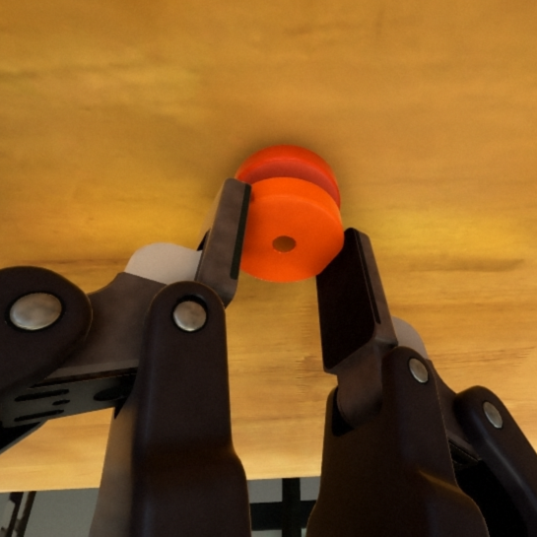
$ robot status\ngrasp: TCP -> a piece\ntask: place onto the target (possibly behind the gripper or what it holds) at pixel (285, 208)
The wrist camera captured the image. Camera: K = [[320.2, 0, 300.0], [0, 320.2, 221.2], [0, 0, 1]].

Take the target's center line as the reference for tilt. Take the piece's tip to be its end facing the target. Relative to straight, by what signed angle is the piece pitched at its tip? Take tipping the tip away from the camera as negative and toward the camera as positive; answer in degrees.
+3°
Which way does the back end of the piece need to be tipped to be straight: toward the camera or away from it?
The back end needs to be tipped toward the camera.
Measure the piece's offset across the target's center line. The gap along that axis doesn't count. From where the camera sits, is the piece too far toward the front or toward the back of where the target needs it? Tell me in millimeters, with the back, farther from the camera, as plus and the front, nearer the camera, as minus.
+3 mm
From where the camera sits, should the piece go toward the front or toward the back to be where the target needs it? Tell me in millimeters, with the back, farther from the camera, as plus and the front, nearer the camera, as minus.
-3 mm
